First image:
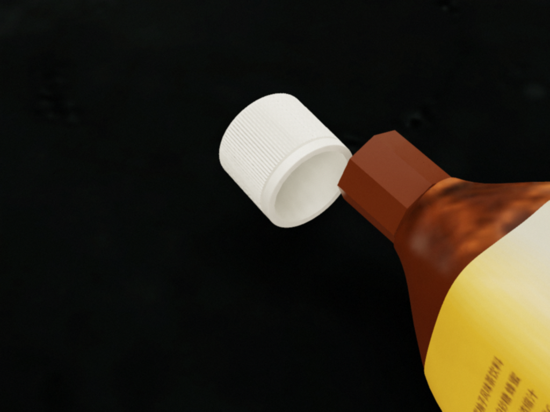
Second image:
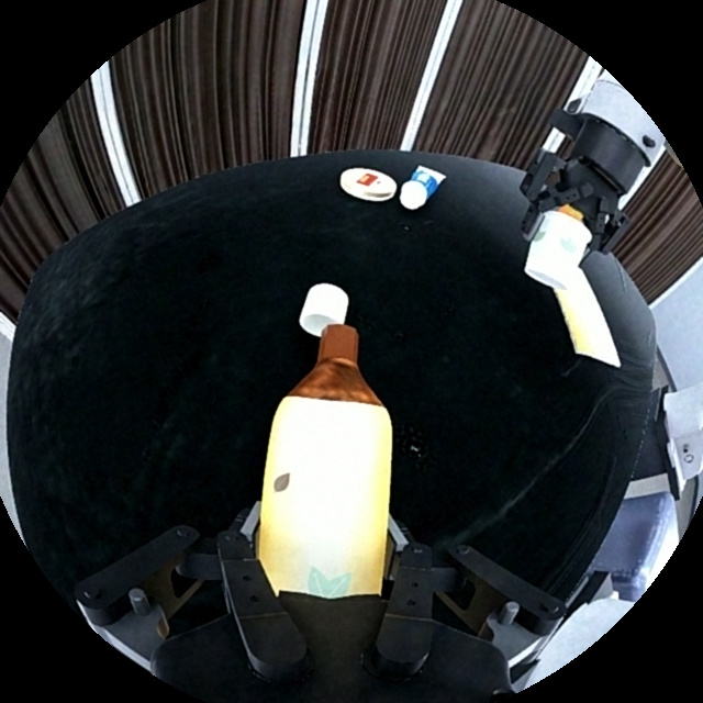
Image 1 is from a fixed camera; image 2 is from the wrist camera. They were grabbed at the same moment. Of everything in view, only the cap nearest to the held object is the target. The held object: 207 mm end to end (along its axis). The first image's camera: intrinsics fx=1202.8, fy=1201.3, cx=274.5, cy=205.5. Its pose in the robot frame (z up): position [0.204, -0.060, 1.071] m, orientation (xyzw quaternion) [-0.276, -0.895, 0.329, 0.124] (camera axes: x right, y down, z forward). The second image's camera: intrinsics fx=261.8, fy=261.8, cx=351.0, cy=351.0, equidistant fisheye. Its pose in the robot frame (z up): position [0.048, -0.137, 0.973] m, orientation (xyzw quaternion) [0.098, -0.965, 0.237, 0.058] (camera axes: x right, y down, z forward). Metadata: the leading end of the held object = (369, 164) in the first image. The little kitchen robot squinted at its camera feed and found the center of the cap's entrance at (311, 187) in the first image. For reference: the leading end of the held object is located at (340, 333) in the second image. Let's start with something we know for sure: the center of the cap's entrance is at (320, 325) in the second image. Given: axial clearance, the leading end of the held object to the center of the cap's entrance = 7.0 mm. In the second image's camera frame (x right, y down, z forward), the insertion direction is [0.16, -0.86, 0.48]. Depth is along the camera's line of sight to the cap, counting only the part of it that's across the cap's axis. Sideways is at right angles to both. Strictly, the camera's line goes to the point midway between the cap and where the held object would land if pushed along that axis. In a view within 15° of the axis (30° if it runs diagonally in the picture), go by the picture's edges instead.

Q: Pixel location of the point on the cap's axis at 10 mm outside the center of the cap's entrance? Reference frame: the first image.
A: (333, 209)
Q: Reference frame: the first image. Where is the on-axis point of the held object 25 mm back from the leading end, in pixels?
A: (434, 221)
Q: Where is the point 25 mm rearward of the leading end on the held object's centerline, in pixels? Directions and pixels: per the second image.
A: (336, 370)
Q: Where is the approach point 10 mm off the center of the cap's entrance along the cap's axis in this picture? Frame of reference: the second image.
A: (317, 338)
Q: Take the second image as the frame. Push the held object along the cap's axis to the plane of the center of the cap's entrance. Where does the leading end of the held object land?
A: (342, 324)
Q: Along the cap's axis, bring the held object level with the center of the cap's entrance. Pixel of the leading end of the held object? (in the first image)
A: (353, 149)
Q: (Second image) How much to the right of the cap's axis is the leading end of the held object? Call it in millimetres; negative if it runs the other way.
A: +13.5
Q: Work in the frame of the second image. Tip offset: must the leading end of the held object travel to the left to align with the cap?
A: Yes
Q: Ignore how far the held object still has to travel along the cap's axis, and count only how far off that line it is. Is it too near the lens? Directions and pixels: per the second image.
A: Yes
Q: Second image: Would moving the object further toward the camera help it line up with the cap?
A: No
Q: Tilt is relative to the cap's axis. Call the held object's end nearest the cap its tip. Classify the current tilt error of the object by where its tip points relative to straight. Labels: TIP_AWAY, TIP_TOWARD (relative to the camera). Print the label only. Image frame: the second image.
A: TIP_TOWARD
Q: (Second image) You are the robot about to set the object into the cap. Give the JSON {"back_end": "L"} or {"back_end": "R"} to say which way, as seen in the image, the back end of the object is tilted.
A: {"back_end": "R"}
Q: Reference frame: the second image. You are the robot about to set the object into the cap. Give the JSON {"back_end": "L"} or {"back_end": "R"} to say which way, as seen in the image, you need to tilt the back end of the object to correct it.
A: {"back_end": "L"}
